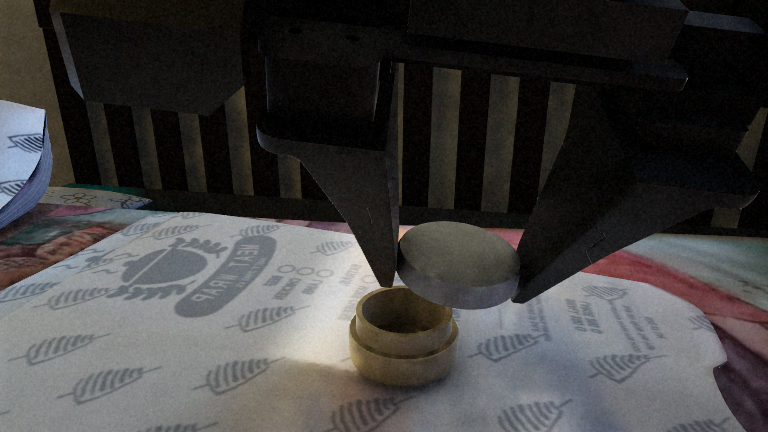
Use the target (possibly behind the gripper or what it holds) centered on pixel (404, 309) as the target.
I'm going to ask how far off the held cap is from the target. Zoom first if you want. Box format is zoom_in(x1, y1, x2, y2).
zoom_in(250, 112, 570, 432)
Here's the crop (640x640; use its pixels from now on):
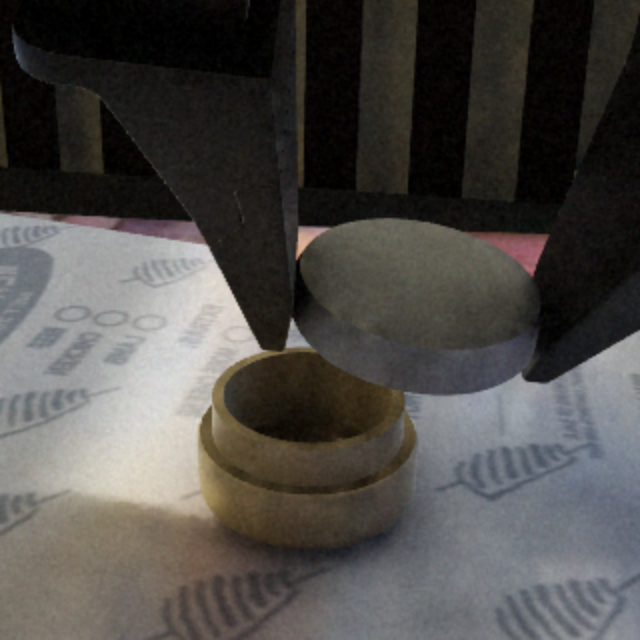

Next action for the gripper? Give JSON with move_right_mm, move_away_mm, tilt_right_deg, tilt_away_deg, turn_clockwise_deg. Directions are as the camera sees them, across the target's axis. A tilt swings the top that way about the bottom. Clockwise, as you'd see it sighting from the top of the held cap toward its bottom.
{"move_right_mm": -16.7, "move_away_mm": 6.6, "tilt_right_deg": -6, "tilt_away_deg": 6, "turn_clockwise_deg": 0}

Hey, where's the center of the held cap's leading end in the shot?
[411, 320]

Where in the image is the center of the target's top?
[308, 394]

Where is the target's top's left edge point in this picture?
[212, 389]

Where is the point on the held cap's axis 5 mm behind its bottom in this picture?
[416, 294]

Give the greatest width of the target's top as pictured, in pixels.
194 px

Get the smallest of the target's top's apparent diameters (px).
103 px

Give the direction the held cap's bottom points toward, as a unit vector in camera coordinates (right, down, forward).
[-0.11, 0.87, 0.47]

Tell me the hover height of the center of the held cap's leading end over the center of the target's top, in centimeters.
1.89 cm

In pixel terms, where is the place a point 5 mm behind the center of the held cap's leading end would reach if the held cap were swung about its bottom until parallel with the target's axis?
[412, 292]

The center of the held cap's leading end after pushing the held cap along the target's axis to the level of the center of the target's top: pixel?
[405, 420]
